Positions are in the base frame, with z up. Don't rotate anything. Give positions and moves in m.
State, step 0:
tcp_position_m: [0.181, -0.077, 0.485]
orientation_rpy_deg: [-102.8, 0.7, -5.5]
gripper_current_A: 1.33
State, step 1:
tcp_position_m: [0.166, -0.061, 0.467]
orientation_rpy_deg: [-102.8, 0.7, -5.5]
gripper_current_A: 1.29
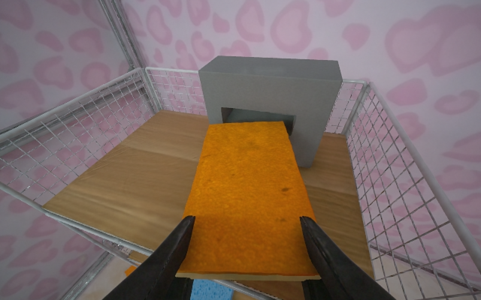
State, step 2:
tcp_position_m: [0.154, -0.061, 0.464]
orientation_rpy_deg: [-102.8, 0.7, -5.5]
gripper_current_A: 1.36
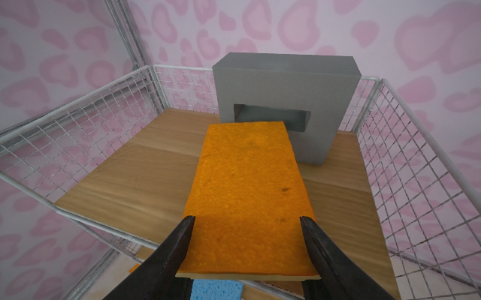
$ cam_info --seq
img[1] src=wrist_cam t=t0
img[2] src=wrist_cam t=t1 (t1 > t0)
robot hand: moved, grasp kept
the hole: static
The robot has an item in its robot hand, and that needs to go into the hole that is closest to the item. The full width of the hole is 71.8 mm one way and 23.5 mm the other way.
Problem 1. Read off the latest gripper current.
1.36 A
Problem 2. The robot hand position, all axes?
[0.154, -0.061, 0.464]
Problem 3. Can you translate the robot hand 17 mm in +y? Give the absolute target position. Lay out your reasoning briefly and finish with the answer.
Now at [0.154, -0.061, 0.464]
Move by [0.000, 0.017, 0.000]
x: 0.154 + 0.000 = 0.154
y: -0.061 + 0.017 = -0.044
z: 0.464 + 0.000 = 0.464
Answer: [0.154, -0.044, 0.464]
